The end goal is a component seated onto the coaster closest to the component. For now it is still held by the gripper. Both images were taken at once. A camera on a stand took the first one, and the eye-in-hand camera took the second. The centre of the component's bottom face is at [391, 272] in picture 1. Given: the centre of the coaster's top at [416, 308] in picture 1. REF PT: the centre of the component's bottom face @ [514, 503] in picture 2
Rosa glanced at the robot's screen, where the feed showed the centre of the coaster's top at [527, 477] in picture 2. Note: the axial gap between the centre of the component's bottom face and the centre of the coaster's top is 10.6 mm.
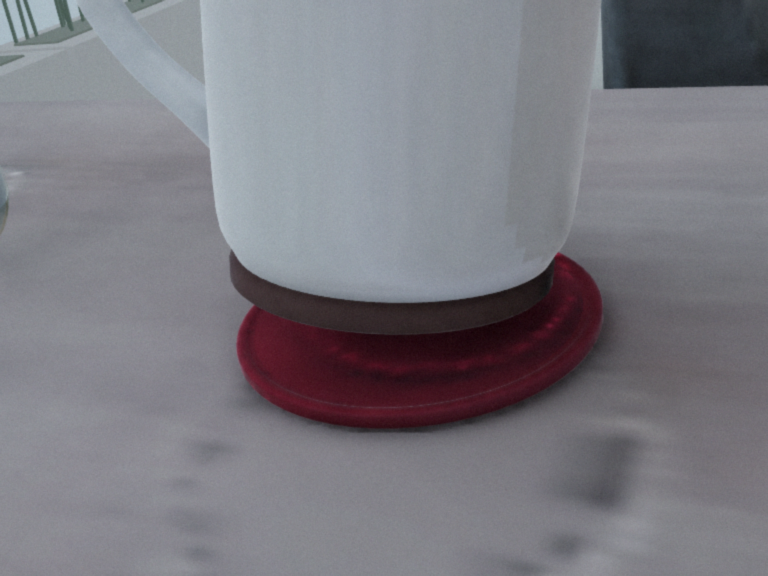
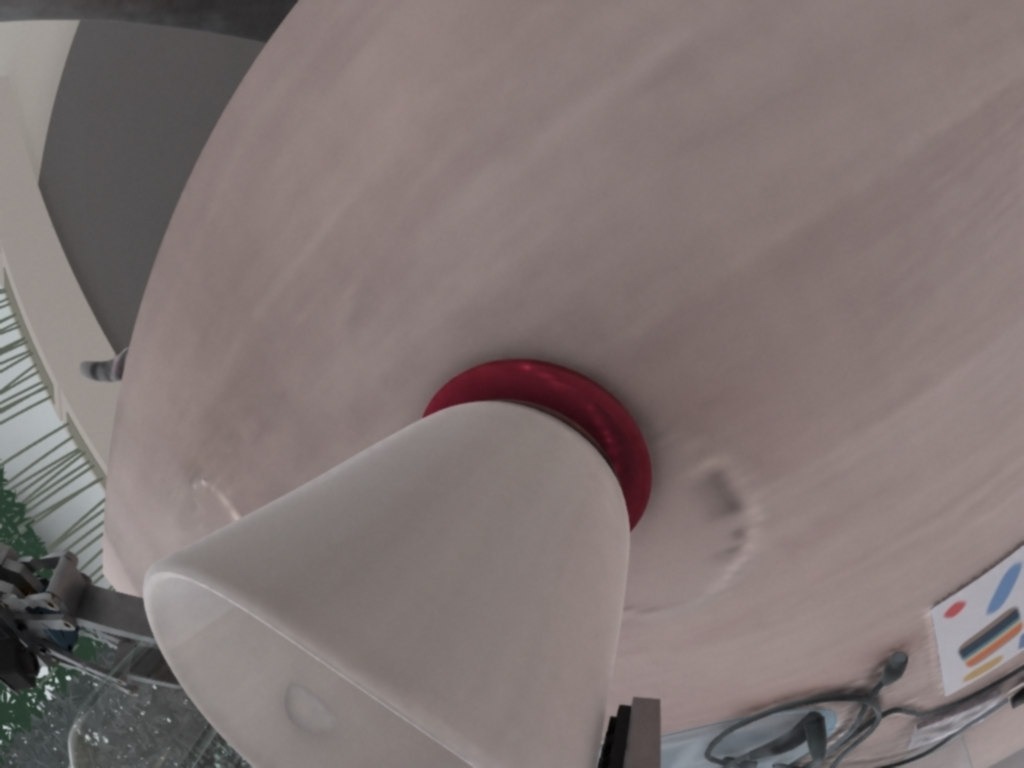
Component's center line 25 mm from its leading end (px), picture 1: [393, 168]
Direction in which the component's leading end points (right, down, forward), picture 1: [-0.01, 0.93, 0.36]
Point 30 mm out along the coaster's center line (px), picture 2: [501, 532]
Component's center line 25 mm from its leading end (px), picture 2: [489, 541]
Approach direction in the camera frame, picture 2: [0.29, -0.40, 0.87]
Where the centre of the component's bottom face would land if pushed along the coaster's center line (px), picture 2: [522, 485]
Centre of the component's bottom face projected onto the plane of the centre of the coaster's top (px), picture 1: [397, 311]
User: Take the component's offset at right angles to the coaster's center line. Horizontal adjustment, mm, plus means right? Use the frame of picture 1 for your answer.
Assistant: 4.6 mm
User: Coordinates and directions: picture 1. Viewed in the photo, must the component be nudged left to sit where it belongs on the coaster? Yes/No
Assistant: No
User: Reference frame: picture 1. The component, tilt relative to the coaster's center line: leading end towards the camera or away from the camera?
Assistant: Towards
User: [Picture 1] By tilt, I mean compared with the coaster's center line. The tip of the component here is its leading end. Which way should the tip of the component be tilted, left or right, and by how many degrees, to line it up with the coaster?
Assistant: Right, 9 degrees
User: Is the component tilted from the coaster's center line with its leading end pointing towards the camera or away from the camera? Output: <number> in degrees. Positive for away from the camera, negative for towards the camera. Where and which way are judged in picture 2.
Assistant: 9
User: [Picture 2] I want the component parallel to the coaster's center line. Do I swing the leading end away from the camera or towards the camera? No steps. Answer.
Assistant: Towards
